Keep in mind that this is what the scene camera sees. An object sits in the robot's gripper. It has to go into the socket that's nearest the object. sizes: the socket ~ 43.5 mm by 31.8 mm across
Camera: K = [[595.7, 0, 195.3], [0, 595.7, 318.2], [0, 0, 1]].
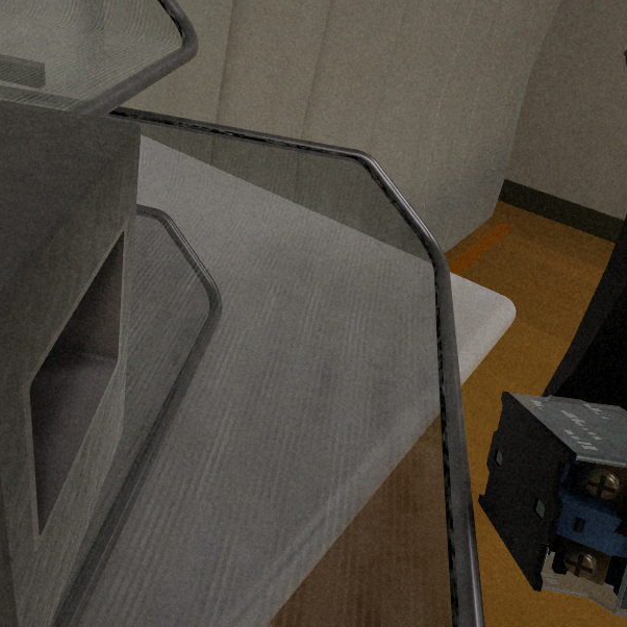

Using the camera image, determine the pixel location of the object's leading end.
(516, 481)
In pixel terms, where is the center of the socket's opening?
(85, 370)
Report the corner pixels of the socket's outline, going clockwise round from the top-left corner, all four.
(124, 228), (117, 362), (39, 539), (29, 385)
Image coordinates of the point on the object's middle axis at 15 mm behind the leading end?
(593, 491)
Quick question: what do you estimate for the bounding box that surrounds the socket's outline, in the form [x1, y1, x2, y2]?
[29, 228, 124, 539]
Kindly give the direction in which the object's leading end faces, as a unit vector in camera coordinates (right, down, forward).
[-0.99, -0.12, 0.10]
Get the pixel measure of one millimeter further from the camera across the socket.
1.4
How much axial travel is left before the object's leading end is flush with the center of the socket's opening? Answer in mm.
85.7 mm
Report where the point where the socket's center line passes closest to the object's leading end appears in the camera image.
(613, 478)
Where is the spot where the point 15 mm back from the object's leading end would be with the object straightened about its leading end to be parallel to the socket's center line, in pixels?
(591, 496)
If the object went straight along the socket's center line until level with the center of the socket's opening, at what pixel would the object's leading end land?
(113, 397)
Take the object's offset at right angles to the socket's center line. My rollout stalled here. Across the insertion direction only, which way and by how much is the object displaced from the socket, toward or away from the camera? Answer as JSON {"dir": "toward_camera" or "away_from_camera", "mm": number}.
{"dir": "away_from_camera", "mm": 30.0}
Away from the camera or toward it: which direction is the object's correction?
Toward the camera.
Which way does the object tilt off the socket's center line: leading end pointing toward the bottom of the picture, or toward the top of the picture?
down
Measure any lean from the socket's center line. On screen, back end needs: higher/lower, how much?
Lower, 4°
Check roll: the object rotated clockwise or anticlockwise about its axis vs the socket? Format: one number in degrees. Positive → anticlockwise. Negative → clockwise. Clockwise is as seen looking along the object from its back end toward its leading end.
-21
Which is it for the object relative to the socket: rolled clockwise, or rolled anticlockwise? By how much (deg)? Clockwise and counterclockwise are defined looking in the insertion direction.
clockwise, 21 degrees
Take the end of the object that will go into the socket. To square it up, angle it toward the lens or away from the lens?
Toward the lens
